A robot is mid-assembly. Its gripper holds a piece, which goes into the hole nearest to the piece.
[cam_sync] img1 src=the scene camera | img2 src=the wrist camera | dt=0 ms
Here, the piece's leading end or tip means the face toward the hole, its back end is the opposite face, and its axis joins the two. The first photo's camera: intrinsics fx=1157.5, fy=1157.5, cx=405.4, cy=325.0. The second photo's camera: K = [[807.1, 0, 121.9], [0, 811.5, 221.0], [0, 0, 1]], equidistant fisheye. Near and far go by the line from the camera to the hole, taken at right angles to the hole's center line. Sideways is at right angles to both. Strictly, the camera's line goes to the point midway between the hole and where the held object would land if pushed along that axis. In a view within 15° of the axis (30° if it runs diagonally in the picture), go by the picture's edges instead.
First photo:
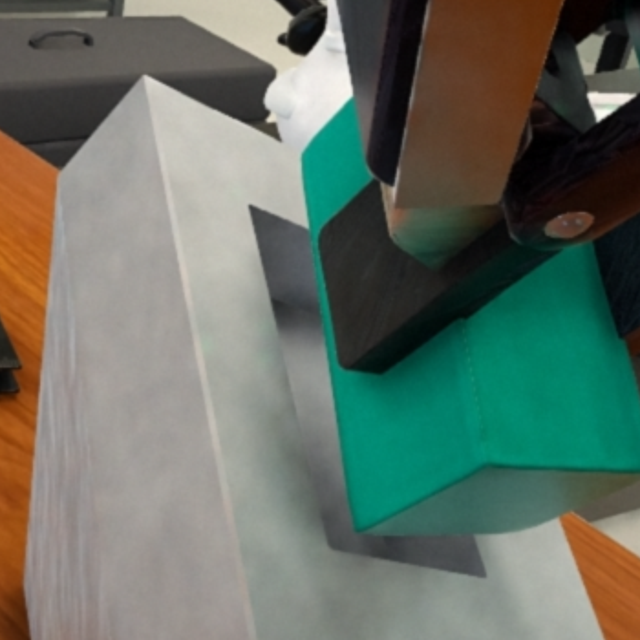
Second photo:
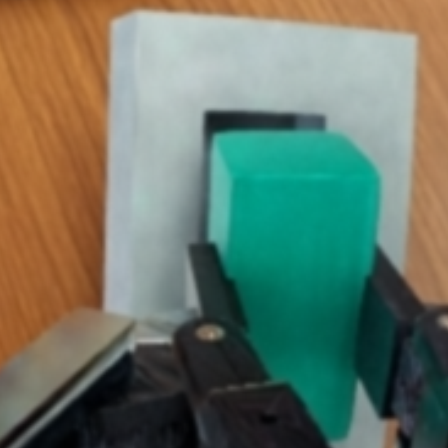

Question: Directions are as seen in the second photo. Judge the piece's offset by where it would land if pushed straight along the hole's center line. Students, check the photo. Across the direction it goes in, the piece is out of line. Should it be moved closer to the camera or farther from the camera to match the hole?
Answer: Farther
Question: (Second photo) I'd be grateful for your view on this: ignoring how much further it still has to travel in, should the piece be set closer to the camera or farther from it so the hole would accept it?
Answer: farther
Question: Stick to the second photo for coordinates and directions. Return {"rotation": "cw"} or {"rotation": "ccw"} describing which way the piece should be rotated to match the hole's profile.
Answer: {"rotation": "cw"}
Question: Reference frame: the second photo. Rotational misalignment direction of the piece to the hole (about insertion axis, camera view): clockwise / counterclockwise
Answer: counterclockwise
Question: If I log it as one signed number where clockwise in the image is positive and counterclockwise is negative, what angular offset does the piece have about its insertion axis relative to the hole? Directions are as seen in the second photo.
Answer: -4°
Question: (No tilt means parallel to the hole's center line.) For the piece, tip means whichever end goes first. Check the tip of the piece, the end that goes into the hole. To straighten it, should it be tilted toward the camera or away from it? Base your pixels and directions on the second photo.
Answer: Toward the camera
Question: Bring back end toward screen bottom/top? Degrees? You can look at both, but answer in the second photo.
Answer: Toward screen top, 17°
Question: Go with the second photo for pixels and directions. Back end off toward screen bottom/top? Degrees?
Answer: Toward screen bottom, 17°
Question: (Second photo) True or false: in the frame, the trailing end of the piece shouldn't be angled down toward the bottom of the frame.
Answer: True
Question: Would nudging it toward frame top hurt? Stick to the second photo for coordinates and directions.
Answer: No
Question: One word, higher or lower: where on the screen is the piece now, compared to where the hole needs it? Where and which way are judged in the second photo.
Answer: lower
